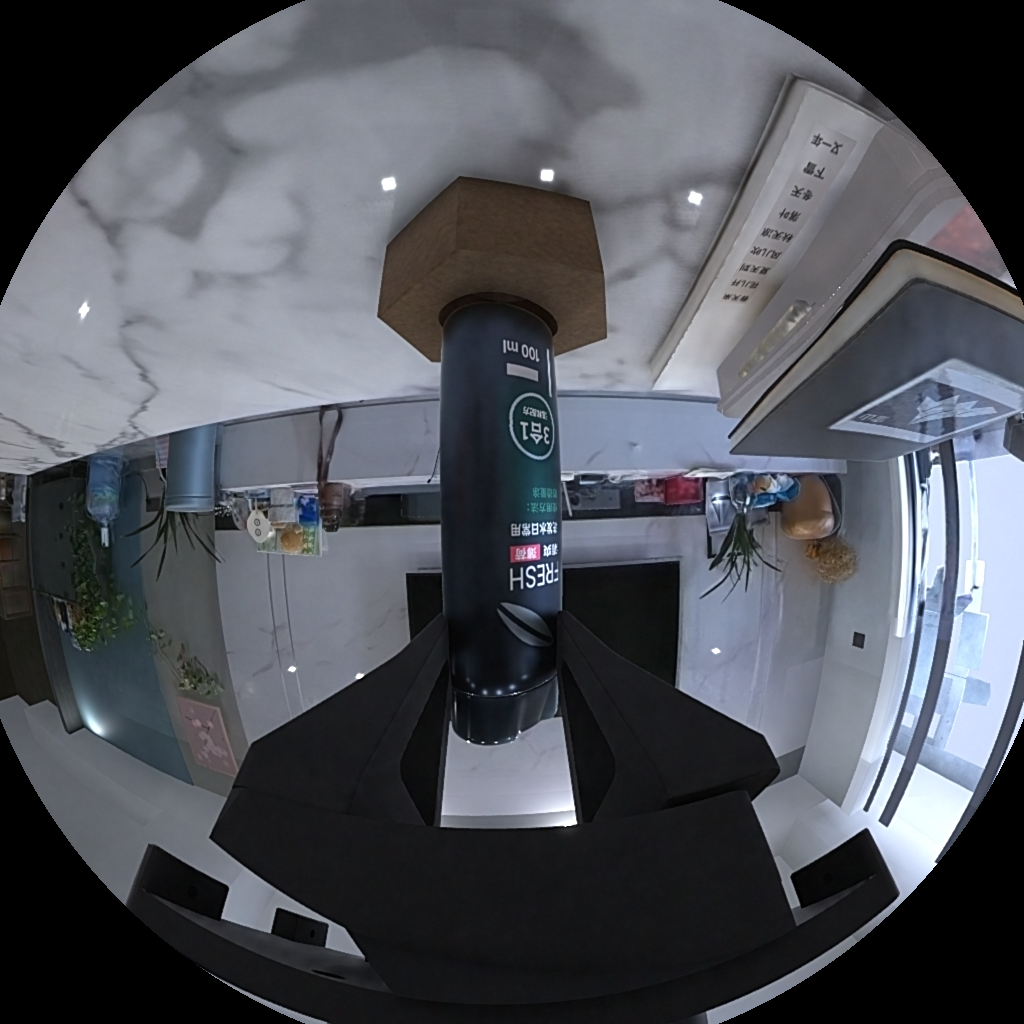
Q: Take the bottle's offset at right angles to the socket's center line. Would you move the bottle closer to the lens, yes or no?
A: No
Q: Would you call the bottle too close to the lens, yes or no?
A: Yes
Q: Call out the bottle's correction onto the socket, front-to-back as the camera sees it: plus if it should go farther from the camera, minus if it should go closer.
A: +3.6 mm
